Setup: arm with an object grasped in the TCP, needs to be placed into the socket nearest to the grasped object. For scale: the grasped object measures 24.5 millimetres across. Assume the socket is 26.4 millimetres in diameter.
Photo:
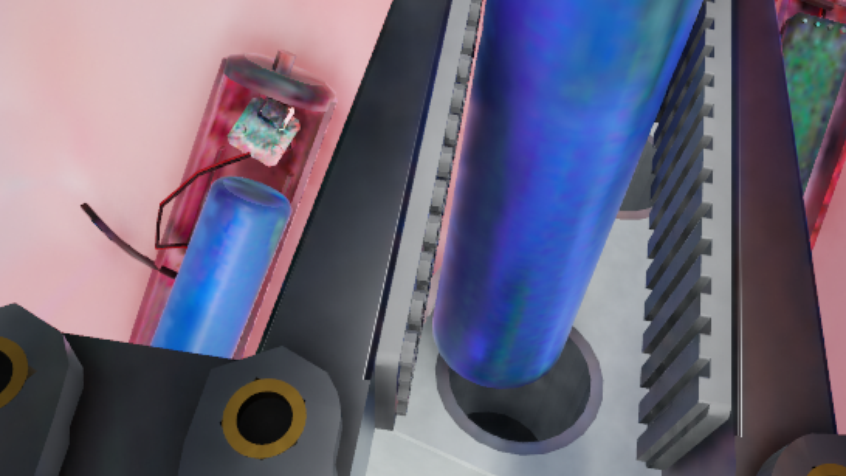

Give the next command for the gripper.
Tilt the object's tail end 2.5° away from the viewer, pivoting on its leading end. Move the object 6 mm to the right and 6 mm toward the viewer. Then push it straight in.
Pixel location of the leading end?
(497,333)
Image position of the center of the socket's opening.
(520,375)
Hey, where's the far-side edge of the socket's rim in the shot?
(538,318)
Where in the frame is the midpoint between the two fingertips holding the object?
(581,25)
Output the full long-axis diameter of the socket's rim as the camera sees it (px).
145
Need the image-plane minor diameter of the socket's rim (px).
125
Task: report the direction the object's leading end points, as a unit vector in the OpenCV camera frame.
[-0.19, 0.62, 0.76]
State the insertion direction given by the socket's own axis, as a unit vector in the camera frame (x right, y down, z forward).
[-0.20, 0.65, 0.73]
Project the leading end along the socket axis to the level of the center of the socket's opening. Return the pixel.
(495,340)
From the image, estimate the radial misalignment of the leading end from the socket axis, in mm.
8
